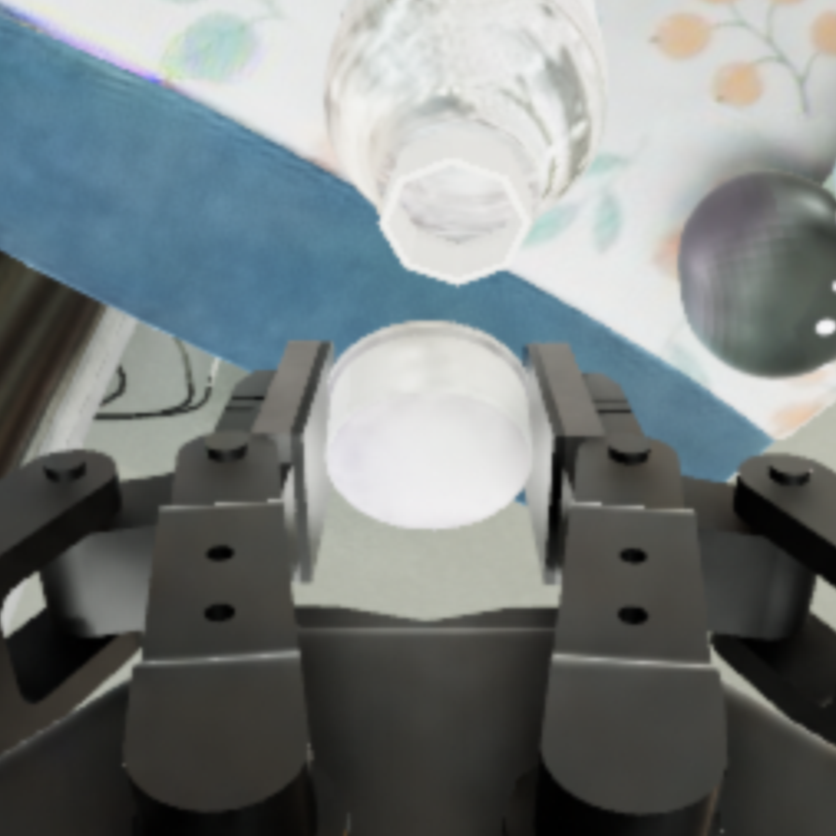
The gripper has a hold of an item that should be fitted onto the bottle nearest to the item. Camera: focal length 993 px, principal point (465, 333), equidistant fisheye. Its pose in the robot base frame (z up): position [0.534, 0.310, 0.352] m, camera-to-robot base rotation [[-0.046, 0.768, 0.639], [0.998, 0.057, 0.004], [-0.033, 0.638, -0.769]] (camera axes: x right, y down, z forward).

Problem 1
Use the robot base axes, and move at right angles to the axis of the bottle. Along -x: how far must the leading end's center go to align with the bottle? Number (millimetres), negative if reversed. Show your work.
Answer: Move right ≈ 1.8 mm, along [0.03, 1.00, 0.00]
Move to the far side ≈ -12.0 mm, along [1.00, -0.03, 0.00]
x: 1.8 × 0.03 + -12.0 × 1.0 = -11.9 mm
So: +11.9

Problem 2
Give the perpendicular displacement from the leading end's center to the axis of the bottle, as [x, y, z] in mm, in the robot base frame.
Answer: [-12.0, 2.2, 0.0]

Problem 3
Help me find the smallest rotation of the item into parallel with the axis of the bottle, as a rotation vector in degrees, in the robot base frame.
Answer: [3, 0, 0]

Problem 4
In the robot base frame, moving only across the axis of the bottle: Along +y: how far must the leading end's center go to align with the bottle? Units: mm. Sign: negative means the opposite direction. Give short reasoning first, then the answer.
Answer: Move right ≈ 1.8 mm, along [0.03, 1.00, 0.00]
Move to the far side ≈ -12.0 mm, along [1.00, -0.03, 0.00]
y: 1.8 × 1.0 + -12.0 × -0.03 = 2.2 mm
So: +2.2

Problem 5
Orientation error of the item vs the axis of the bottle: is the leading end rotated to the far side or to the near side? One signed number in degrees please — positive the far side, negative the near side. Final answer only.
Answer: 0

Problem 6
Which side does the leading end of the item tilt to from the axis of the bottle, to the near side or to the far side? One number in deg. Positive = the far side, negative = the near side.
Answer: 0

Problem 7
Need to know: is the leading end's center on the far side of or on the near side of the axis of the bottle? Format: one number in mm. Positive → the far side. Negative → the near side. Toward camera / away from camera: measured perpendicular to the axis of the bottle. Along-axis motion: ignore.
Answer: +12.0

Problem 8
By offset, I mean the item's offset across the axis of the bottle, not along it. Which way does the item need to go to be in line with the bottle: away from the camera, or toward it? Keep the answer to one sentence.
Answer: It needs to go toward the camera.

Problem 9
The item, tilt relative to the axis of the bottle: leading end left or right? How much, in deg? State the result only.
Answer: Left, 3°

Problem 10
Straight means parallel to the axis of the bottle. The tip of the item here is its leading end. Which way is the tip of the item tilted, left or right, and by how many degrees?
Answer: Left, 3 degrees
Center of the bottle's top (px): (454, 223)
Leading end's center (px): (428, 399)
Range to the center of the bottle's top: 16.9 cm
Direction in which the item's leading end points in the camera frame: [-0.03, -0.64, 0.77]
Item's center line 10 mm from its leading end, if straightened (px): (424, 447)
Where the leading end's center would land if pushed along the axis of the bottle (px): (439, 279)
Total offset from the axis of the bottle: 12.2 mm
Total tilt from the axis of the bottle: 3°
